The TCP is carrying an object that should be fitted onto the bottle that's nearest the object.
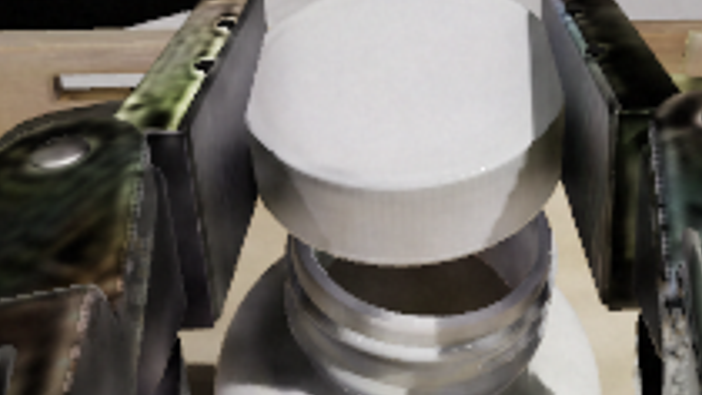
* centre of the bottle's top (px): (423, 219)
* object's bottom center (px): (408, 136)
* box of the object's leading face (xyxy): [251, 44, 565, 267]
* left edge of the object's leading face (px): (255, 135)
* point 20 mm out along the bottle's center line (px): (435, 95)
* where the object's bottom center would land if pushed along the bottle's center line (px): (402, 217)
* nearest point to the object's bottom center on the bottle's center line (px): (431, 139)
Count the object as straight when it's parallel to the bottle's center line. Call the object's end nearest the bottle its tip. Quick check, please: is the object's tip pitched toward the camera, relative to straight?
No
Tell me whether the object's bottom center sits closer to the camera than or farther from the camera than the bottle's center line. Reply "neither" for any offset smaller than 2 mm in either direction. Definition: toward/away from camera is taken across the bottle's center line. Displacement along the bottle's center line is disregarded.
neither
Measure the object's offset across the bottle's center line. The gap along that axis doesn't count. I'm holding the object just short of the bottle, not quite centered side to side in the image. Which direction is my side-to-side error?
Leftward.
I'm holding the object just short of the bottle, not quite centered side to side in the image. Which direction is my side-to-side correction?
Rightward.
